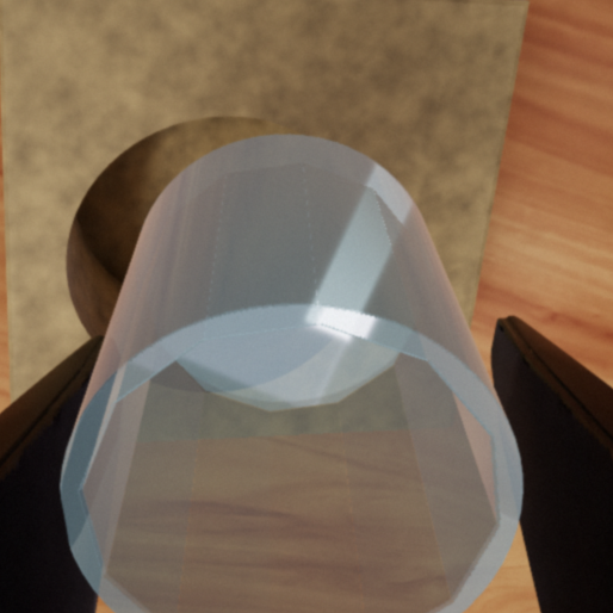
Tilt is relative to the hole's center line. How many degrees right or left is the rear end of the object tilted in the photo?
9° left.
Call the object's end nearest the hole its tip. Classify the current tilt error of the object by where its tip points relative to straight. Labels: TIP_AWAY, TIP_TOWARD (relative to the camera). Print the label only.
TIP_AWAY
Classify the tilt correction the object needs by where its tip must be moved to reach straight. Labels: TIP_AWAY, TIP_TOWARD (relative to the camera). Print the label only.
TIP_TOWARD
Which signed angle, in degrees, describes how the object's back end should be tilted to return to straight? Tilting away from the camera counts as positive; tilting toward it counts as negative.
+3°
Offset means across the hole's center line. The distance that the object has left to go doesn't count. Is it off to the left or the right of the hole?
right
